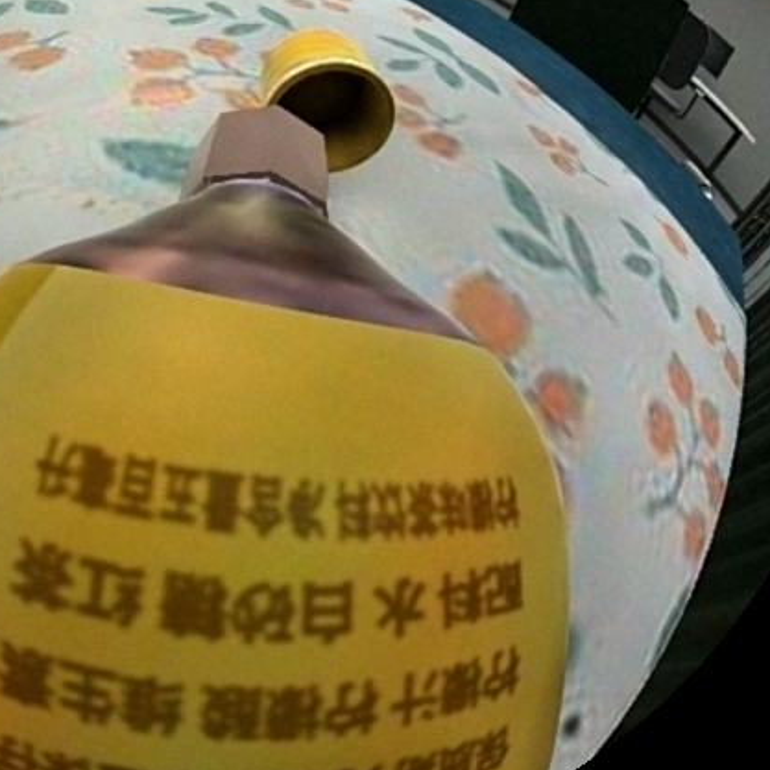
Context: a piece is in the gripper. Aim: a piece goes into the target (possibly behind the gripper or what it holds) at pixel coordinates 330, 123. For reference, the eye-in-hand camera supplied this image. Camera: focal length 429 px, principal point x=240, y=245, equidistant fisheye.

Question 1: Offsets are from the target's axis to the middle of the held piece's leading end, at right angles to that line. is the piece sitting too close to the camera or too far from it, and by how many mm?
too close to the camera, 7 mm
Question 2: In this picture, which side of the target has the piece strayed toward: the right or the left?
It has strayed toward the left.
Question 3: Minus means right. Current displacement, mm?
16 mm
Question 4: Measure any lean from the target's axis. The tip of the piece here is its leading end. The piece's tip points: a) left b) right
b
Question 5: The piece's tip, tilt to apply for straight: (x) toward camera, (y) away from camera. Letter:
x
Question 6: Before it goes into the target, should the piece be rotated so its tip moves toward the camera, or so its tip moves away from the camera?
It should be rotated so its tip moves toward the camera.
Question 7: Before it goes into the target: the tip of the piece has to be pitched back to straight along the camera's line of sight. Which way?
Toward the lens
